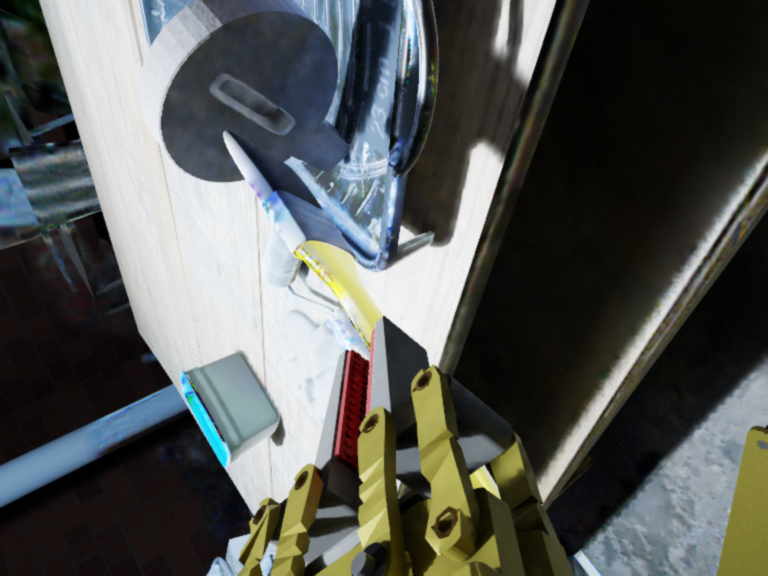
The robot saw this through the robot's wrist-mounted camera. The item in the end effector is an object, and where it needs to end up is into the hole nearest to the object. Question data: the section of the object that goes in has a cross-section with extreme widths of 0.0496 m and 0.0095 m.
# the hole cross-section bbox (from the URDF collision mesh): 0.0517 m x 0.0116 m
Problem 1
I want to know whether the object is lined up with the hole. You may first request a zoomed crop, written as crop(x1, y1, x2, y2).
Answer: crop(100, 0, 530, 430)
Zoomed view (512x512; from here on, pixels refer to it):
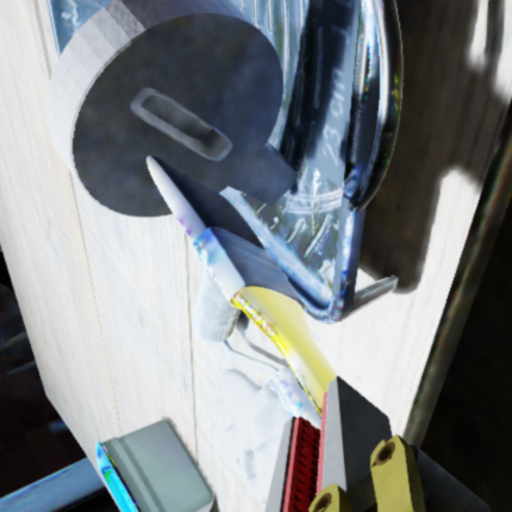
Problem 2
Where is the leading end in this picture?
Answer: (187, 179)
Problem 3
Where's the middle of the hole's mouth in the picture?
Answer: (186, 128)
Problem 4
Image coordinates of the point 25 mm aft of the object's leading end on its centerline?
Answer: (216, 223)
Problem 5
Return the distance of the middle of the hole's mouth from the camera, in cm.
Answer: 28.5 cm
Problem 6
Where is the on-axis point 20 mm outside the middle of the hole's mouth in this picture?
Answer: (211, 159)
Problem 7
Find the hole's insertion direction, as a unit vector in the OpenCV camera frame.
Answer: [-0.58, -0.73, 0.35]
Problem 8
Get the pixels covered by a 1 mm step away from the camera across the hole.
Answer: 1.8
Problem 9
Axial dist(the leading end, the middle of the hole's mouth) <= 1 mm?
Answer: No
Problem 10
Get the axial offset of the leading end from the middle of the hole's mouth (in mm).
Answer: 15
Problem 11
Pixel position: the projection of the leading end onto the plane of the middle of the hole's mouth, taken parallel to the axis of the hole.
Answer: (169, 156)
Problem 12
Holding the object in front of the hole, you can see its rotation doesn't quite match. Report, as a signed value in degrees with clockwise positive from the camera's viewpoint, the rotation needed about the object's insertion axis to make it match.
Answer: -2 degrees
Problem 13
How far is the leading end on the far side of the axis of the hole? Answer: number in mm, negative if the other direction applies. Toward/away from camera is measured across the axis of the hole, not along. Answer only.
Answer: 7
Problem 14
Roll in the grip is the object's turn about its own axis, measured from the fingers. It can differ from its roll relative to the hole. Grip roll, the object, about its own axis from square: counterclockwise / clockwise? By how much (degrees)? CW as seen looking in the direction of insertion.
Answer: 7 degrees clockwise
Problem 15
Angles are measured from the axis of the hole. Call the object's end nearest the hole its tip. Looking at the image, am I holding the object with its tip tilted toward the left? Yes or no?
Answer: No
